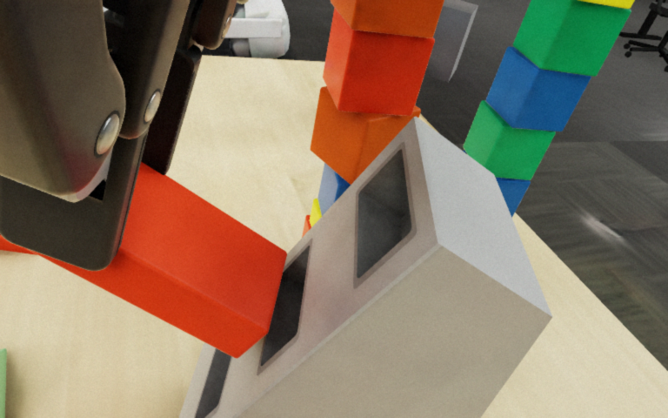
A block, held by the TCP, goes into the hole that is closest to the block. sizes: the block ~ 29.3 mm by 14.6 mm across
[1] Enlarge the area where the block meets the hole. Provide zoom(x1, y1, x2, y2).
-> zoom(100, 108, 410, 418)
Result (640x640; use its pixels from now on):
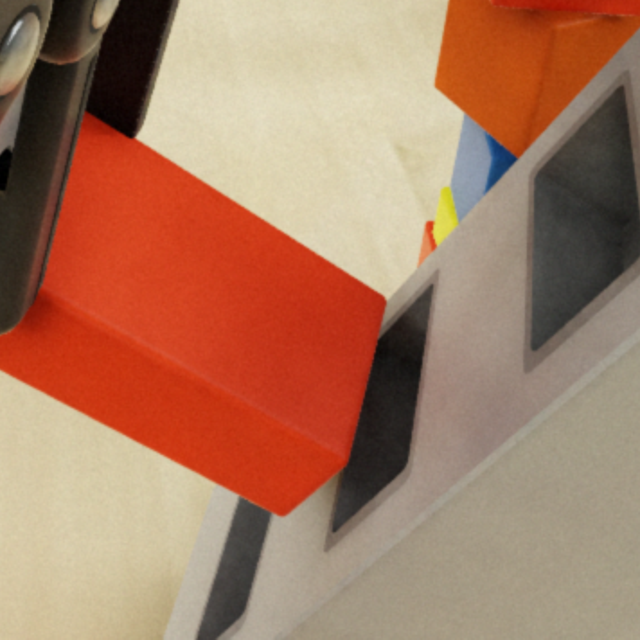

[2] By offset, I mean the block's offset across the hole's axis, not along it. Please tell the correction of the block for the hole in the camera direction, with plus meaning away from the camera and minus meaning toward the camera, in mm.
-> -3.0 mm

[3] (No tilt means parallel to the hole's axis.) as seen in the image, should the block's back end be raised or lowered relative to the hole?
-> it should be lowered.

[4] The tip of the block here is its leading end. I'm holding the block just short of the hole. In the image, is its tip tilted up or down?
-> Down

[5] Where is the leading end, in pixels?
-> (340, 402)

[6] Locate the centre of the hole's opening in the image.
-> (385, 399)

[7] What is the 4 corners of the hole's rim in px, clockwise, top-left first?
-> (434, 280), (407, 467), (330, 536), (369, 348)

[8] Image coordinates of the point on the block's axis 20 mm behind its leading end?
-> (206, 324)

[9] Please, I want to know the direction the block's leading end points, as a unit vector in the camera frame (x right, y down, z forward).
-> [0.78, 0.54, 0.32]

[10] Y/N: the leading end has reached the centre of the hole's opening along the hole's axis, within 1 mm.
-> No

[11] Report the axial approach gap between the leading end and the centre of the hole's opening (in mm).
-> 4.3

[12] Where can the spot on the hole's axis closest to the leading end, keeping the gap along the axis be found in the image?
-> (357, 385)

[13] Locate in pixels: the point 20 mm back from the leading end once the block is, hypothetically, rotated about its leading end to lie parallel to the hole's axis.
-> (201, 331)

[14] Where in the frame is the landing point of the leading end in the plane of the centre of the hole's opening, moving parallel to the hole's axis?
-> (368, 416)

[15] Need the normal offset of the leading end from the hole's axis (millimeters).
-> 4.1
